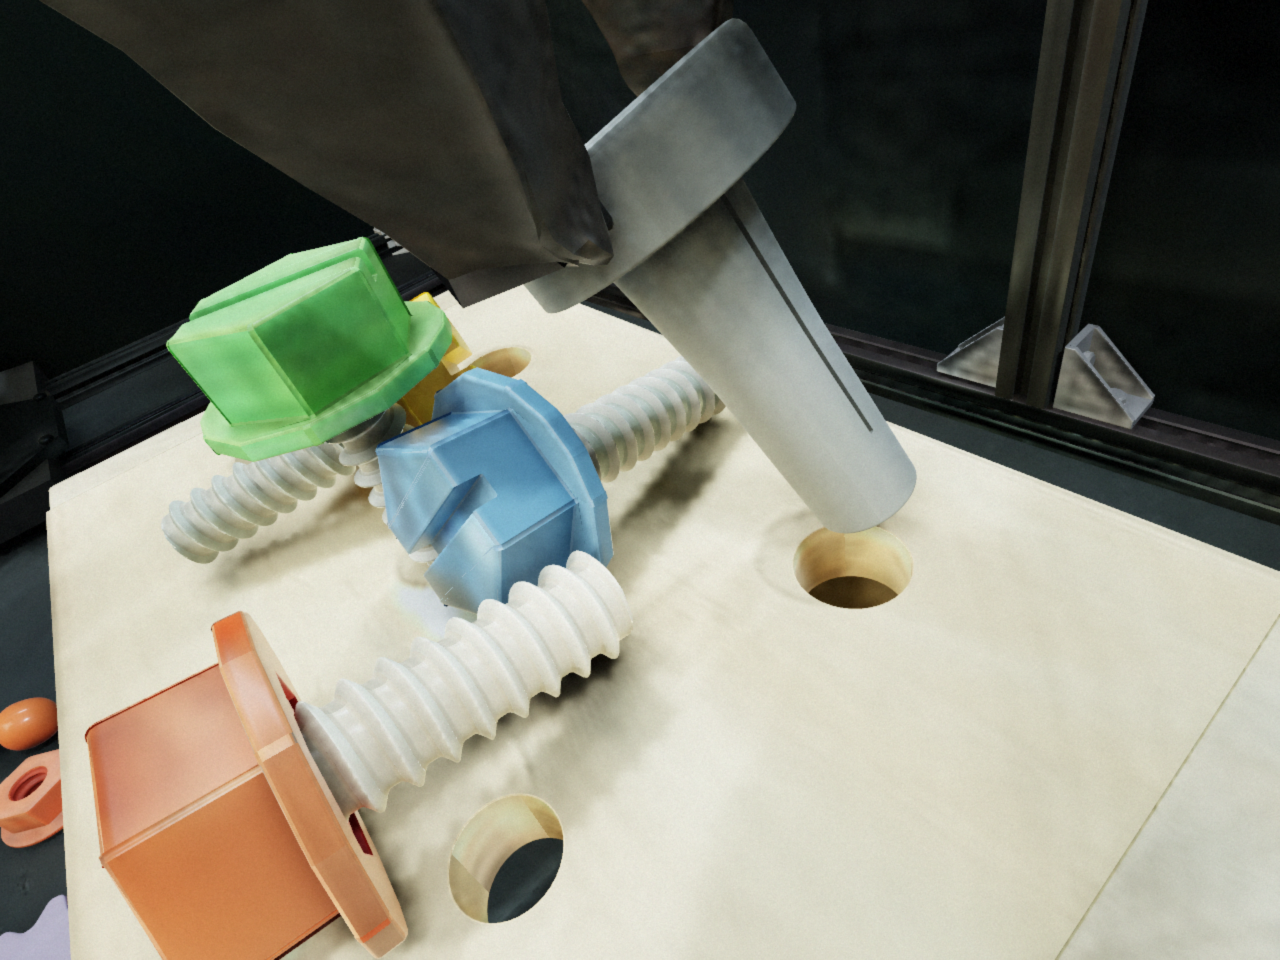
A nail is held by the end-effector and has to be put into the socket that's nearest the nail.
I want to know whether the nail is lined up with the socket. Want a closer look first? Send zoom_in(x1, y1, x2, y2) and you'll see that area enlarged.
zoom_in(630, 210, 1190, 770)
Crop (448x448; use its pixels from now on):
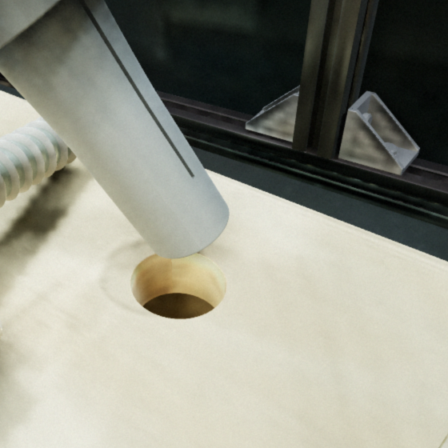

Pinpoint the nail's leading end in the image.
(189, 227)

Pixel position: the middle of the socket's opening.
(177, 282)

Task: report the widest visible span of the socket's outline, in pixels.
95

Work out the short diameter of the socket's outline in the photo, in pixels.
69

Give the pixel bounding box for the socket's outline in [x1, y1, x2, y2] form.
[130, 250, 226, 318]

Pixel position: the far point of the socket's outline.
(176, 249)

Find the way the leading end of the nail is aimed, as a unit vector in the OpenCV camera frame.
[0.62, 0.68, 0.40]

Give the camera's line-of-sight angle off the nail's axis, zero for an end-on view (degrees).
54

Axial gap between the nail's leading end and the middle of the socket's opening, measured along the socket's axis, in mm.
7.0 mm

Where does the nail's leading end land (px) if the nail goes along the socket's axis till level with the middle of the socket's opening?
(189, 257)

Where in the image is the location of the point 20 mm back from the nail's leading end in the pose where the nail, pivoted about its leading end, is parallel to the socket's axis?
(188, 125)

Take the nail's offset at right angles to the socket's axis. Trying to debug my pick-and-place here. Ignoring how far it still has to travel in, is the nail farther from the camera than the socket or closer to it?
Farther

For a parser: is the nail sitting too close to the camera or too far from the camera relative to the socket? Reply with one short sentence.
It is too far from the camera.

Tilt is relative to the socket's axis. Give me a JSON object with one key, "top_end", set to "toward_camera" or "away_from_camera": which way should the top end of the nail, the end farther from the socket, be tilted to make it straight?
{"top_end": "toward_camera"}

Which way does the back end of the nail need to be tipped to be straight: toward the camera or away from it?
The back end needs to be tipped toward the camera.

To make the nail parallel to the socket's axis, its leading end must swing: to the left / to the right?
Left

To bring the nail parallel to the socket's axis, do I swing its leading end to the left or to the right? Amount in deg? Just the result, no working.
27 degrees left
